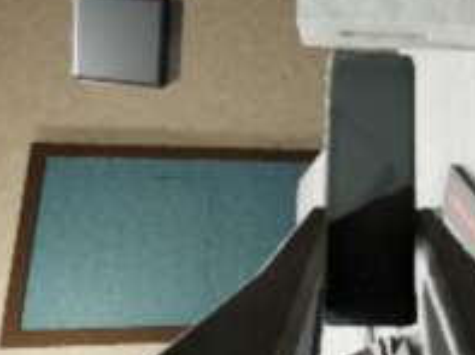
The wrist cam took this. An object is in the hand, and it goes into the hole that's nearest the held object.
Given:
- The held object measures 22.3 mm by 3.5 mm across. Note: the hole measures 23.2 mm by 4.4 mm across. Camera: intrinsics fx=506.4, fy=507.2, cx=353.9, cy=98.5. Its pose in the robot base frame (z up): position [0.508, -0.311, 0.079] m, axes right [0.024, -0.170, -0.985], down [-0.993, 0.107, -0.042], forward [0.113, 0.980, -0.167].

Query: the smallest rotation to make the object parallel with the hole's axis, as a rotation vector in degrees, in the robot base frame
[0, -2, -10]

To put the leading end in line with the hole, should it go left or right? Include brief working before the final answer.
Leading end at [371, 53], hole at [385, 35]
Gap along the axis ≈ 4.2 mm
Pushed straight in, it lands at [371, 37]
Its miss has a component of 14.1 px left
Scale that way ≈ 3.88 px/mm
Offset = 14.1 / 3.88 = 3.6 mm
Final answer: right

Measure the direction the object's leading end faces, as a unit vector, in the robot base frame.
[0.98, 0.18, -0.03]

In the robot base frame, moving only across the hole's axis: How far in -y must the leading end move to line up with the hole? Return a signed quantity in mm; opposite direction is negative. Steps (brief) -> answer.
Move right ≈ 3.6 mm, along [0.00, -0.21, -0.98]
Move away from the camera ≈ -3.1 mm, along [0.00, 0.98, -0.21]
y: 3.6 × -0.21 + -3.1 × 0.98 = -3.8 mm
Final answer: 3.8

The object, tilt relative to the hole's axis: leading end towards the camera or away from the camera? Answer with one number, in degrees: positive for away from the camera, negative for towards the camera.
11

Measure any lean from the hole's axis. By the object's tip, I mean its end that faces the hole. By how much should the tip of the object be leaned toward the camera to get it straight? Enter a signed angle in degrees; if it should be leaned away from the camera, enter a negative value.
11°

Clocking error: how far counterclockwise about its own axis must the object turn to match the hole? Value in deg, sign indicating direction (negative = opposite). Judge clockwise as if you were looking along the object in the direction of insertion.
2

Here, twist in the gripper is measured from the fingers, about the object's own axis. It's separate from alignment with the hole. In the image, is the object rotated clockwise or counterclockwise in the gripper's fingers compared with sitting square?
clockwise

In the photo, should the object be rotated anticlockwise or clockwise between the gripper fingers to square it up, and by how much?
It should be rotated 6° anticlockwise between the fingers.

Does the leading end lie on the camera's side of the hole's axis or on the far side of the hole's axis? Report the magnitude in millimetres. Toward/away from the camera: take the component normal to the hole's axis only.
Can't tell exactly from this view: probably between 1.0 mm to the far side and 12.0 mm to the far side. A closer look or another angle would help.
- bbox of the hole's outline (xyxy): [340, 31, 431, 38]
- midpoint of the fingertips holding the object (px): [371, 227]
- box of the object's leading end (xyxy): [330, 49, 412, 57]
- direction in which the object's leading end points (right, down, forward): [0.02, -0.96, 0.29]
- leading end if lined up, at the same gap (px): [385, 51]
